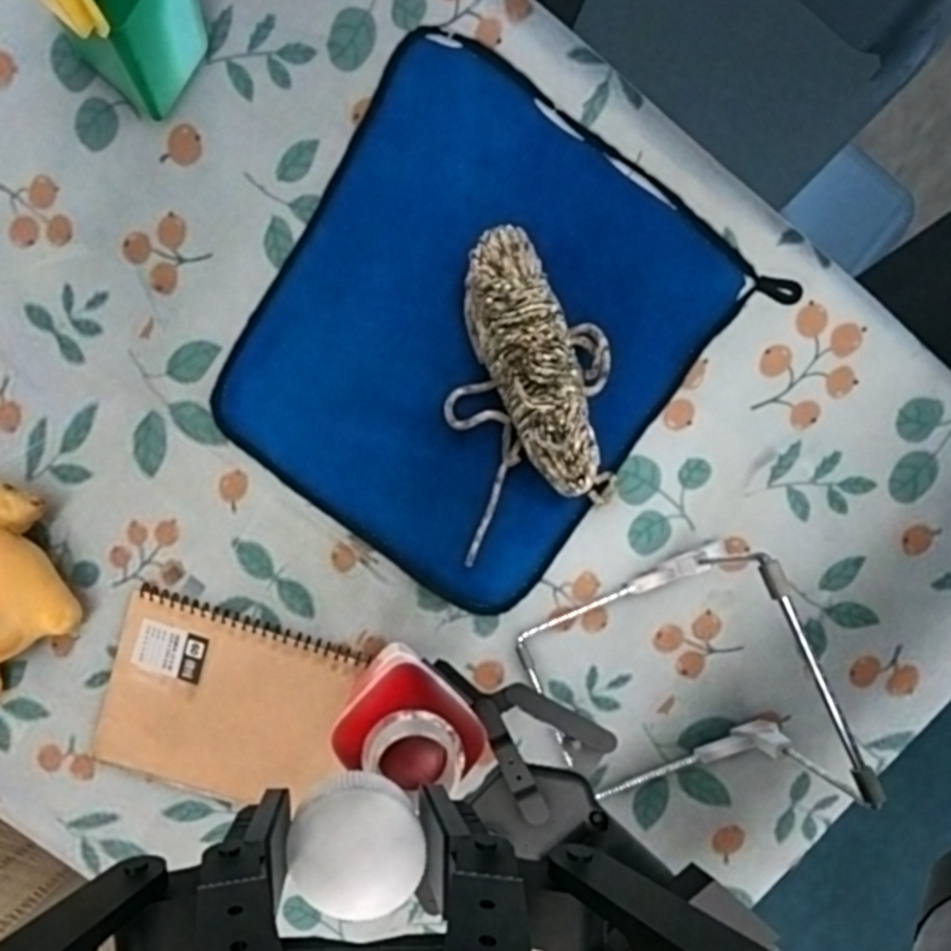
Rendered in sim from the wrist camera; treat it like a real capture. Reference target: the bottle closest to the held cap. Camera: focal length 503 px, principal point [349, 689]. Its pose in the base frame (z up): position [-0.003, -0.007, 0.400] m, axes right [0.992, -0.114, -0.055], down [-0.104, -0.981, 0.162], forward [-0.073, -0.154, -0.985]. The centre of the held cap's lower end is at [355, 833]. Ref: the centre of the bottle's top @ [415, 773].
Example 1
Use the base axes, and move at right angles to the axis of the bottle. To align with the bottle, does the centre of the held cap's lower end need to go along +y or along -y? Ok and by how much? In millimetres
7.7 mm +y
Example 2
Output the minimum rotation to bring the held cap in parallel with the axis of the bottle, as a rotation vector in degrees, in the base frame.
[3, -4, 0]
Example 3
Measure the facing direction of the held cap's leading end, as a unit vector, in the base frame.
[-0.06, -0.06, -1.00]
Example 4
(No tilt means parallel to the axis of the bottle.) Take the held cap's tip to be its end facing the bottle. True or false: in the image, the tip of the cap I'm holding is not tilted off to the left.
False
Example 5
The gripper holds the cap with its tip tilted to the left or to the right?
The tip is tilted to the left.
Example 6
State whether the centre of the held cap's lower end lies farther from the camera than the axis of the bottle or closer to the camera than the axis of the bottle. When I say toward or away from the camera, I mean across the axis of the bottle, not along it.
Farther
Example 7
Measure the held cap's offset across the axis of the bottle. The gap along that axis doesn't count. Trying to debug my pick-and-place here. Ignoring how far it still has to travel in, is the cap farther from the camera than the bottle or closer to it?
Farther
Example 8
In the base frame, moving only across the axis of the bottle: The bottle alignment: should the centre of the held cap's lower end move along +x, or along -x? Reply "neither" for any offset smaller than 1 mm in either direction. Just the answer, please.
+x
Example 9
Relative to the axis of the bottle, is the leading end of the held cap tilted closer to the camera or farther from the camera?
Farther
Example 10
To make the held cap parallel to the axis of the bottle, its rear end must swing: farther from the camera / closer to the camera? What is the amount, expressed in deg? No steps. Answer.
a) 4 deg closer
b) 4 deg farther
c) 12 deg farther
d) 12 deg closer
b
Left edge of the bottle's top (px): [370, 775]
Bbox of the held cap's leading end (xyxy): [290, 770, 419, 895]
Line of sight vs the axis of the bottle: 19 deg
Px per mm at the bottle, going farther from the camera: 2.6
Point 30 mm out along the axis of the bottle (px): [422, 805]
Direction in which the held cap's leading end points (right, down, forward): [0.00, -0.10, 1.00]
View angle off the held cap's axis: 21 deg
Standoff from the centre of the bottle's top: 29.1 mm
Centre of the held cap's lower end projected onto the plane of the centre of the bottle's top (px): [358, 798]
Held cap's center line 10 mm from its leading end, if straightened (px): [353, 848]
